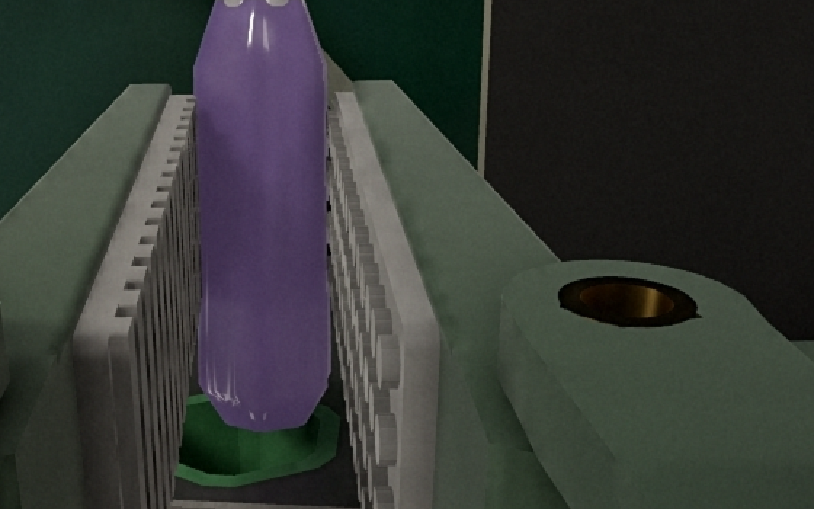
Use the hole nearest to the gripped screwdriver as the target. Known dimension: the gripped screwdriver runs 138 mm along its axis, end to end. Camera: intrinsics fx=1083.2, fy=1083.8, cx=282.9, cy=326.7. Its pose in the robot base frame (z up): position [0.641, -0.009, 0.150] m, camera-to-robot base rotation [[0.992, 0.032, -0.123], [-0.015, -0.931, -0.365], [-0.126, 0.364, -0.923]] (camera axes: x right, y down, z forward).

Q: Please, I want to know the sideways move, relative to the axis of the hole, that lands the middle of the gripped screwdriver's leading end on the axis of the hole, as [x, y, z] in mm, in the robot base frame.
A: [-3.8, 0.0, -0.3]
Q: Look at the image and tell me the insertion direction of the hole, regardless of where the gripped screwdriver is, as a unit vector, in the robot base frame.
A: [0.00, -1.00, 0.00]
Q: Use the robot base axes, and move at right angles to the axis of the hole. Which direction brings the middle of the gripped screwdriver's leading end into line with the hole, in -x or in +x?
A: -x
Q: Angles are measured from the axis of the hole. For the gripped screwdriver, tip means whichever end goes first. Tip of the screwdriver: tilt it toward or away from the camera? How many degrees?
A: Away, 7°
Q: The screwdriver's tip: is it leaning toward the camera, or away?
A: toward
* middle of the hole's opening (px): (236, 432)
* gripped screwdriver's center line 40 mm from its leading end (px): (261, 75)
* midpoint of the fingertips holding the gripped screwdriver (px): (263, 192)
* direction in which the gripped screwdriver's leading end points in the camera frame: [0.01, 0.97, 0.25]
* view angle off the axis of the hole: 63°
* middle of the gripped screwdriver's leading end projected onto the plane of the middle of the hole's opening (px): (267, 434)
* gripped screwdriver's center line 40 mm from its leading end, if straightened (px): (258, 79)
